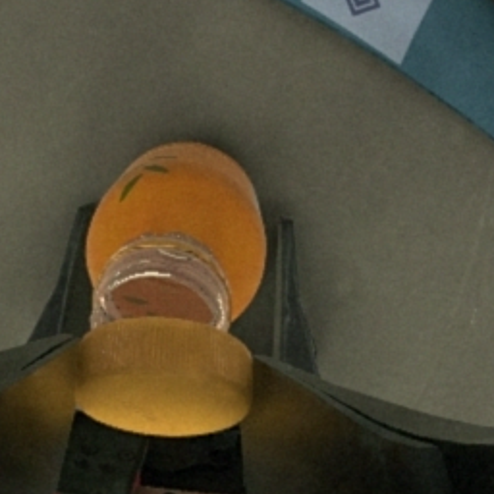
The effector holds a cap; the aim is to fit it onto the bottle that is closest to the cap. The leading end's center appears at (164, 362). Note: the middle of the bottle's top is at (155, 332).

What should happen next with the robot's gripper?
Swing the cap's rear end 7° left and 27° towards the camera, pivoting on its leading end. Shift the cap 3.7 mm left and 1.0 mm away from the camera. Then push it straight on.
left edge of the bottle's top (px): (90, 316)
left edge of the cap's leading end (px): (78, 351)
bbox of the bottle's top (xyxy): [90, 271, 222, 384]
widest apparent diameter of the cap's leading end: 174 px
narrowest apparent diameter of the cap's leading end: 78 px
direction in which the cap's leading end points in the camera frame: [0.05, -0.75, 0.66]
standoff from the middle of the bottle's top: 13.5 mm
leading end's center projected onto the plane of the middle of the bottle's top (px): (170, 332)
